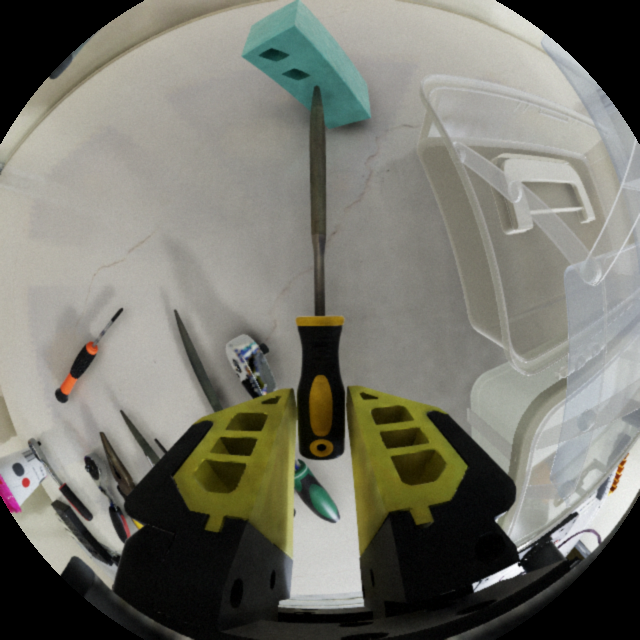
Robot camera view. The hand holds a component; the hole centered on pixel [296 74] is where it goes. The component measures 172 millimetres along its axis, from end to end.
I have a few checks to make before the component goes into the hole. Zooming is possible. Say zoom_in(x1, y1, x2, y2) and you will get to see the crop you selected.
zoom_in(260, 40, 370, 150)
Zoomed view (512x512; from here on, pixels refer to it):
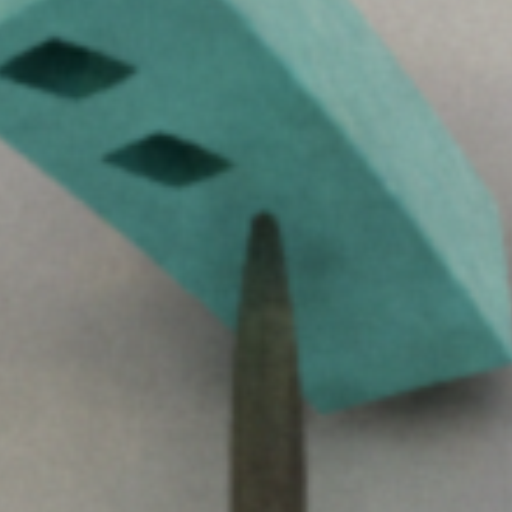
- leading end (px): (264, 215)
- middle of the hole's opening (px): (169, 160)
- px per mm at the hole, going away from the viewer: 6.2
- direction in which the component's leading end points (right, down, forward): [-0.01, -1.00, -0.03]
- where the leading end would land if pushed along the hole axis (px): (264, 200)
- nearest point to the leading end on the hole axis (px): (168, 175)
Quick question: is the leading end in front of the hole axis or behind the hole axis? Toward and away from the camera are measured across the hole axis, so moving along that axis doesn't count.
behind
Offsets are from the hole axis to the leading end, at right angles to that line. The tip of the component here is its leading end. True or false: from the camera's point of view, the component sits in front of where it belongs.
False
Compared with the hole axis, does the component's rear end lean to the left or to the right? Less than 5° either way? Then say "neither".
neither
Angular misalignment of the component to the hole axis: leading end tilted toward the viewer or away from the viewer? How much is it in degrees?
4.4° away
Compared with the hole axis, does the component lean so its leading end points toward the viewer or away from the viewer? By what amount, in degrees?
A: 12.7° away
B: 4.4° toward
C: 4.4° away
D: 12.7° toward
C
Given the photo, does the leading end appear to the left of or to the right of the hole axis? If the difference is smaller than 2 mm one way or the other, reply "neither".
right
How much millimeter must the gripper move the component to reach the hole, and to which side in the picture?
10.3 mm to the left
